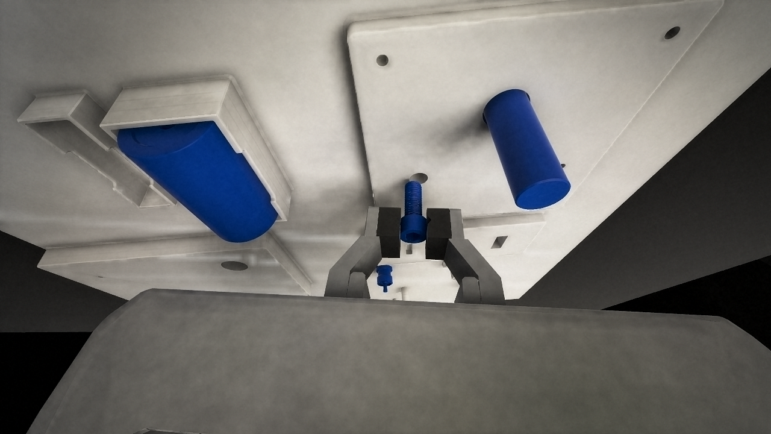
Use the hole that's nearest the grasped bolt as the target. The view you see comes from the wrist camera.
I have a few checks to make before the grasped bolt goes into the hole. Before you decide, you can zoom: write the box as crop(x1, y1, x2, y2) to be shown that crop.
crop(360, 150, 460, 250)
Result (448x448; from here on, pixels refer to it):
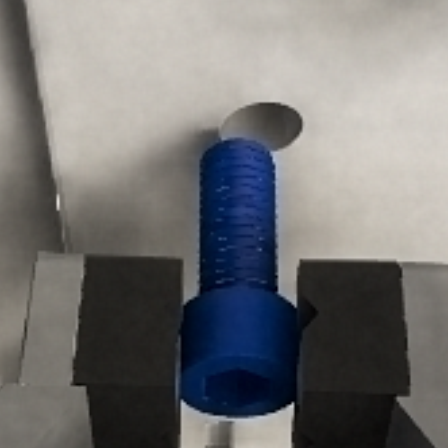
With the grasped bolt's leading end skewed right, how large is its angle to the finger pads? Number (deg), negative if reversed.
-1.1
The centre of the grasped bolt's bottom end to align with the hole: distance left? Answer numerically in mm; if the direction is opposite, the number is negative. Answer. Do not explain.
-3.0
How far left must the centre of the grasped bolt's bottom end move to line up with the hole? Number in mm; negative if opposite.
-3.0
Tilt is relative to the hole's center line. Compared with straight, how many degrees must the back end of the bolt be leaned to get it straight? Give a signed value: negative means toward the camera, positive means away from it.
+2.0°
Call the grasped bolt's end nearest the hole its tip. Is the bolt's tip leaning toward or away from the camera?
It's leaning away from the camera.
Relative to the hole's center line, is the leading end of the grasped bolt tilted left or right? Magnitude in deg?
5.8 deg right
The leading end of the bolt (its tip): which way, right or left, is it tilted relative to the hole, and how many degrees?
Right, 5.8°
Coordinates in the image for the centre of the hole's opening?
(261,130)
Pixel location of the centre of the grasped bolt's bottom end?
(237,162)
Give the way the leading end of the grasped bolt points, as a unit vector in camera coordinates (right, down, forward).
[0.05, -0.84, 0.54]
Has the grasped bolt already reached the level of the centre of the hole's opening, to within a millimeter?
no
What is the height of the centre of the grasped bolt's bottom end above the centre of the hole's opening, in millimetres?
3.6
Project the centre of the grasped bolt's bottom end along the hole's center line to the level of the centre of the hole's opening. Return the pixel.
(234,136)
